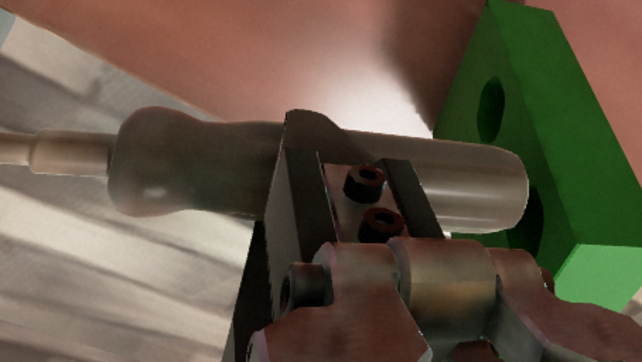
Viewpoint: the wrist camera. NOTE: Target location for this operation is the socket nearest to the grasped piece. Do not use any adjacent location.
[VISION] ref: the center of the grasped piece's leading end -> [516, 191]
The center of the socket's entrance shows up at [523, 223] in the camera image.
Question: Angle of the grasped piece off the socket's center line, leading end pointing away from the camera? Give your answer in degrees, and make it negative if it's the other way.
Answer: 6
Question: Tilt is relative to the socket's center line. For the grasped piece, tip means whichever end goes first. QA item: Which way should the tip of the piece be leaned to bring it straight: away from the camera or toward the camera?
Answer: The tip should be leaned 6° toward the camera.
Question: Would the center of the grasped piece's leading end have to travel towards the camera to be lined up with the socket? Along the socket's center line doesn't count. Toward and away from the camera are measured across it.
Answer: No
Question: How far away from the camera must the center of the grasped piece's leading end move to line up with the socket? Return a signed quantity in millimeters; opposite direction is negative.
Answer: 10.9
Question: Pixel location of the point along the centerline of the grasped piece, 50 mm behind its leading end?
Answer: [307, 173]
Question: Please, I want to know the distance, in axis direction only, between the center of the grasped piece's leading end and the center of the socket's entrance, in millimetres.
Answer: 7.9 mm
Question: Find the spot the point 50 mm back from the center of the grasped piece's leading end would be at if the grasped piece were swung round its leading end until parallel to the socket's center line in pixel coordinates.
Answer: [303, 173]
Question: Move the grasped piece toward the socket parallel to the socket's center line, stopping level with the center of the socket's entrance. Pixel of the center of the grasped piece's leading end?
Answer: [545, 194]
